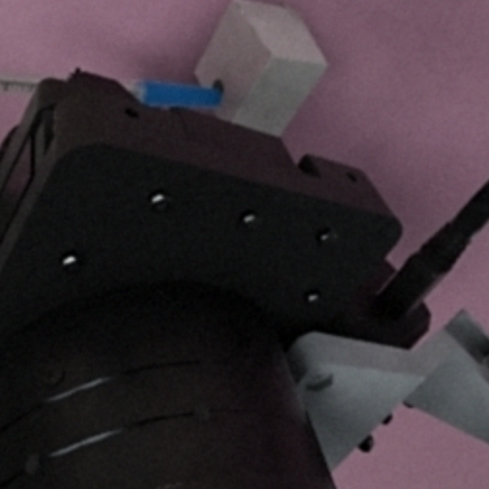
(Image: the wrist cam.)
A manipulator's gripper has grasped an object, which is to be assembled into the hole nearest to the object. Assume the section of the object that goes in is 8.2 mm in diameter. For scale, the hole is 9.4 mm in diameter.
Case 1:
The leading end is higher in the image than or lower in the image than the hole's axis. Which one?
Lower
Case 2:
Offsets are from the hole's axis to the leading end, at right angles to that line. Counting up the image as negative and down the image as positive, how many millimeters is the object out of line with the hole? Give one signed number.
+4 mm
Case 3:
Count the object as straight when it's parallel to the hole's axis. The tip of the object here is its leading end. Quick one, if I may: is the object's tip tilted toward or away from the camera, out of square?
Away
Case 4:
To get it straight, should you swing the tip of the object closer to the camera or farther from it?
closer
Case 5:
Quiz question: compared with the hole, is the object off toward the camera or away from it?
Toward it
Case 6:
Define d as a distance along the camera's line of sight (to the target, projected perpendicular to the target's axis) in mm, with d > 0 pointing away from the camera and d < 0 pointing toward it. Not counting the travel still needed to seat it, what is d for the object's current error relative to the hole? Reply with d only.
-3
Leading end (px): (215, 98)
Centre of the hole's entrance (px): (217, 89)
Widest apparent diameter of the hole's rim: 22 px
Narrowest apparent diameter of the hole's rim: 12 px
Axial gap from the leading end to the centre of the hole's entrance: 2 mm
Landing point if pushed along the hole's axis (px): (220, 98)
